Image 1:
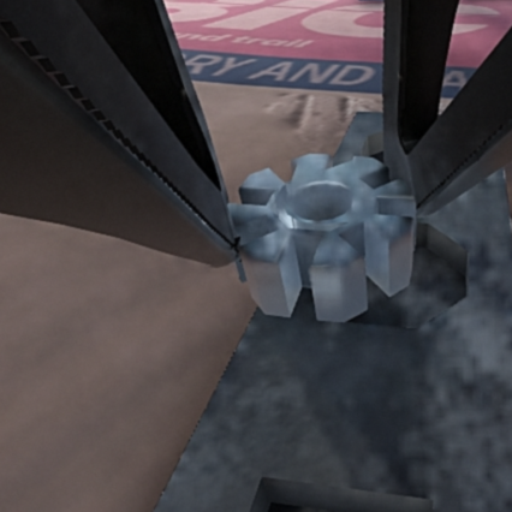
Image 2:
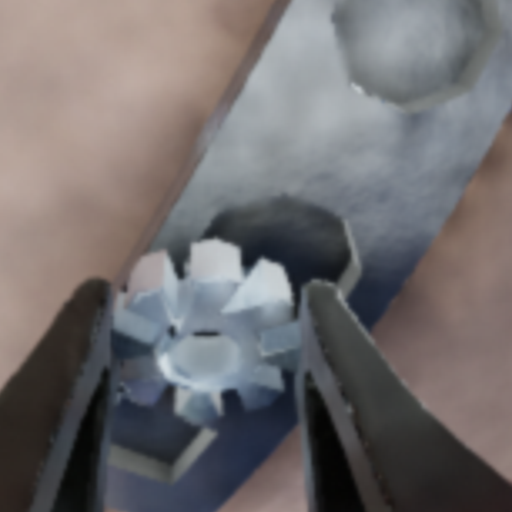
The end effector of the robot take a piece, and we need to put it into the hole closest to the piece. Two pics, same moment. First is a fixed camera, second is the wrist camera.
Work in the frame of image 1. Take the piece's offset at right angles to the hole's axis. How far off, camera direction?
6.3 mm too close to the camera.
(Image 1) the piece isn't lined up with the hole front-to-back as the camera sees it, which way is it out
forward, toward the camera
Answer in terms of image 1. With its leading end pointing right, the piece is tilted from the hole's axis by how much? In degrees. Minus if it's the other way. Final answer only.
-0.4
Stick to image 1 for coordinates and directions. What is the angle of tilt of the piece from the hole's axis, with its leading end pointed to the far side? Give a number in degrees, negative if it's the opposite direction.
2.6
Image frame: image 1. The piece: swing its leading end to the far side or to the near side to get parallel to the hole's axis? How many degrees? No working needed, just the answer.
2.6° to the near side
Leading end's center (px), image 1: [328, 254]
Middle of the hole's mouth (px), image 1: [390, 266]
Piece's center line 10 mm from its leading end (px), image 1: [323, 209]
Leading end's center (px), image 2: [206, 314]
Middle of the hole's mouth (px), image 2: [274, 273]
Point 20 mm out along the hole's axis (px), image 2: [289, 330]
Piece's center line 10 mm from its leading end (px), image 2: [206, 348]
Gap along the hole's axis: 0.0095 m
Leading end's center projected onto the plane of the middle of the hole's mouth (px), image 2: [205, 288]
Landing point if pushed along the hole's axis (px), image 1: [333, 292]
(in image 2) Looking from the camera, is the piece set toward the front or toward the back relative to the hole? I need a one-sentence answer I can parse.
It is set toward the back.
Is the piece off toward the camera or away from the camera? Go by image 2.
away from the camera
